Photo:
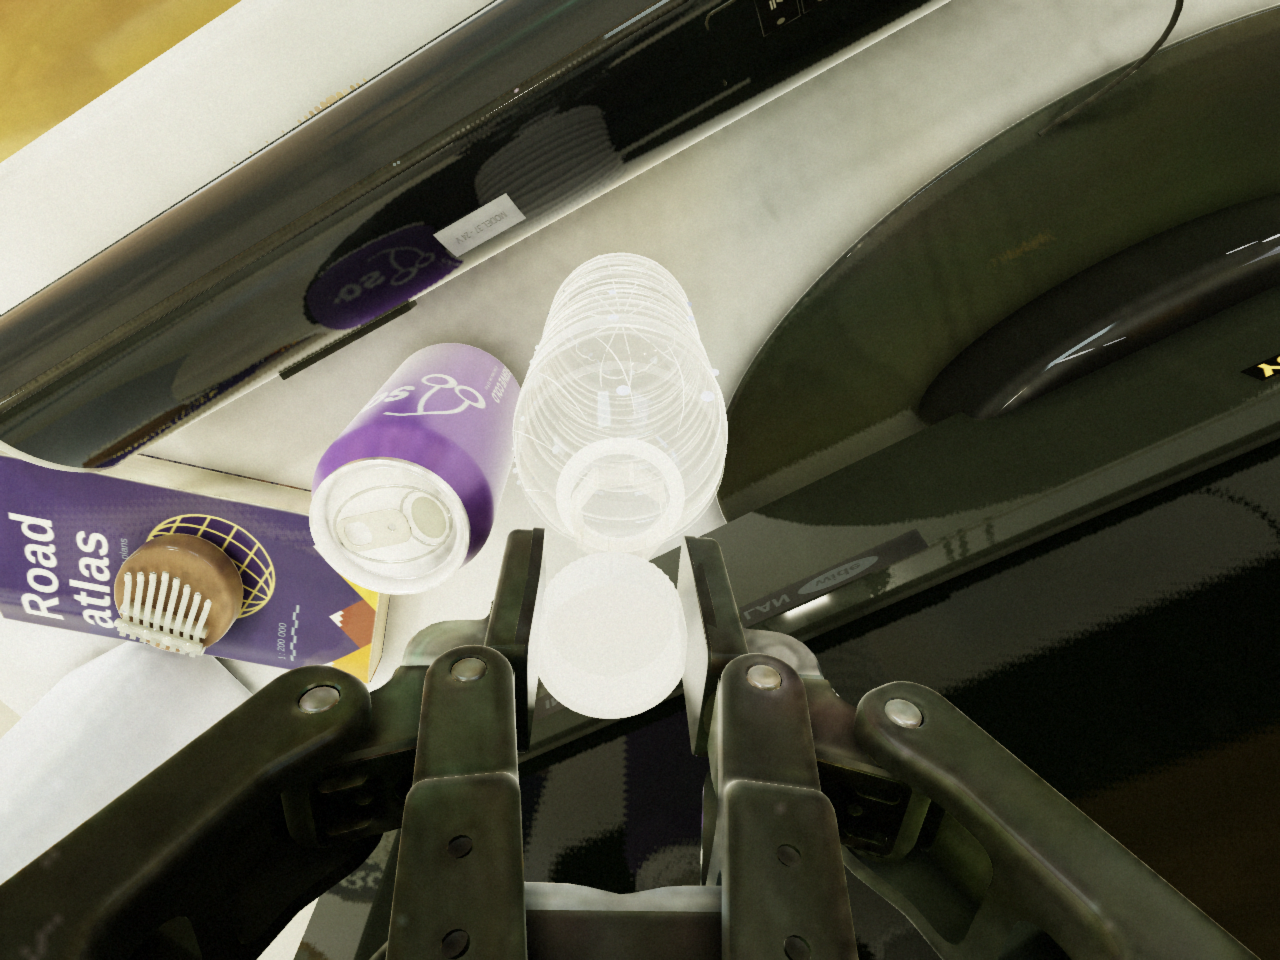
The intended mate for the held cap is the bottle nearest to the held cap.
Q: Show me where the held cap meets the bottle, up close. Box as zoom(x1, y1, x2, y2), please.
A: zoom(440, 360, 790, 710)
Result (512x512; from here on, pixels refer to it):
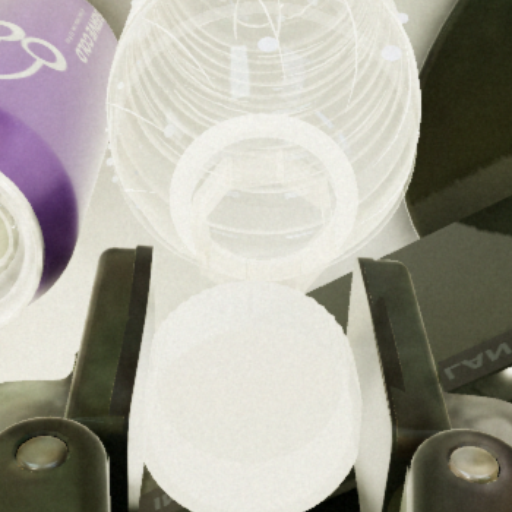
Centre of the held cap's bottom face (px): (249, 379)
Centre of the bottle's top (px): (264, 240)
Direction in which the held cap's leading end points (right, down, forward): [-0.05, -0.27, 0.96]
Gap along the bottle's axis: 29 mm
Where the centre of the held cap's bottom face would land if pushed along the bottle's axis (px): (252, 266)
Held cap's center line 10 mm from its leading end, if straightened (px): (248, 428)

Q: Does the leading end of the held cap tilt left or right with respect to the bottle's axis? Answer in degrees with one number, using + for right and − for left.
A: -1

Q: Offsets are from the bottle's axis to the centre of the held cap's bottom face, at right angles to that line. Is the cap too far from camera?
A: Yes

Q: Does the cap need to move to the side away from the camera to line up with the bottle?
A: No

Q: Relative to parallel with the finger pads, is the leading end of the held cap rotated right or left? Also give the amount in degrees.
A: 0°

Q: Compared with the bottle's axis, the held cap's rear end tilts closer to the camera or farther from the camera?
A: Closer

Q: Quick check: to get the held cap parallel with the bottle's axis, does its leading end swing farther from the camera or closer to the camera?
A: Closer
